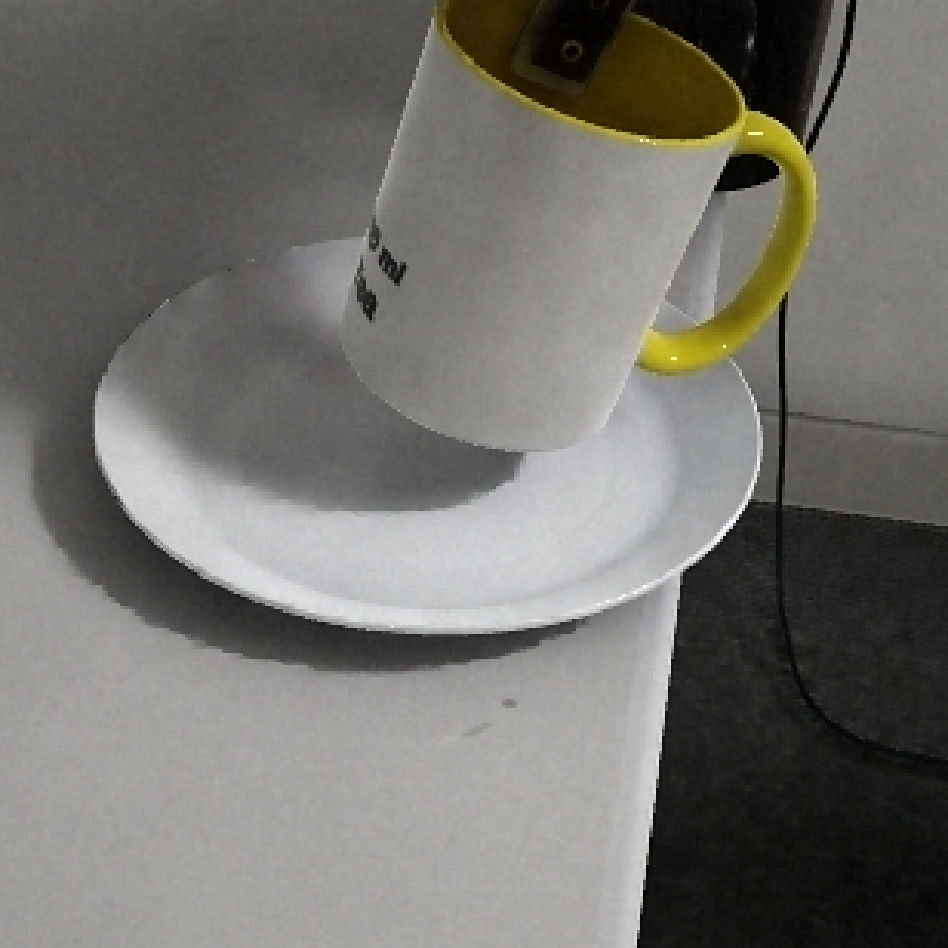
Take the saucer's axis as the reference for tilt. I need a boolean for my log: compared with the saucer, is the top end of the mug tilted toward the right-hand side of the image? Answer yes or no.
yes
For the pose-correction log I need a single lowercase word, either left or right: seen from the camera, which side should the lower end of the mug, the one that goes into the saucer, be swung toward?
right
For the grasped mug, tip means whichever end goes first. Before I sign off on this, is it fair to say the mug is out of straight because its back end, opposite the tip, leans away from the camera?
Yes
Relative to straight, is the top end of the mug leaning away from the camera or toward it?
It leans 2 degrees away from the camera.
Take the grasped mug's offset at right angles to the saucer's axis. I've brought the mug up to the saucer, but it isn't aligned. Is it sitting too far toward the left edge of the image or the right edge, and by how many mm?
The right edge, 12 mm
